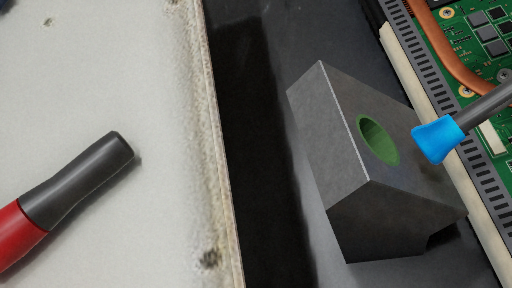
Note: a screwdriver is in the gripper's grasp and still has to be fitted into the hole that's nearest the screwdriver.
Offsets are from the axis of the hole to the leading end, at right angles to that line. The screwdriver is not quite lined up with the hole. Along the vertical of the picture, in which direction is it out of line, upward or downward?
Downward
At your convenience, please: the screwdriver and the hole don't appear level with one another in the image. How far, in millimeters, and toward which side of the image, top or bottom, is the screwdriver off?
Toward the bottom, 10.9 mm
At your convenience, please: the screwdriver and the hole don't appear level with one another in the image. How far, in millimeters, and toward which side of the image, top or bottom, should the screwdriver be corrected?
Toward the top, 10.9 mm
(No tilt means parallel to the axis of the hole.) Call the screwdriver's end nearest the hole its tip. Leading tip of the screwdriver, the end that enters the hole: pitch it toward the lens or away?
Away
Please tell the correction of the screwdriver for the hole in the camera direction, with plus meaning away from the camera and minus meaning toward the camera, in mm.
-4.4 mm
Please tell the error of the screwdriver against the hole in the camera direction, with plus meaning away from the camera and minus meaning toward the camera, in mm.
+4.4 mm
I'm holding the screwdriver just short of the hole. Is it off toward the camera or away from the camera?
It's off away from the camera.
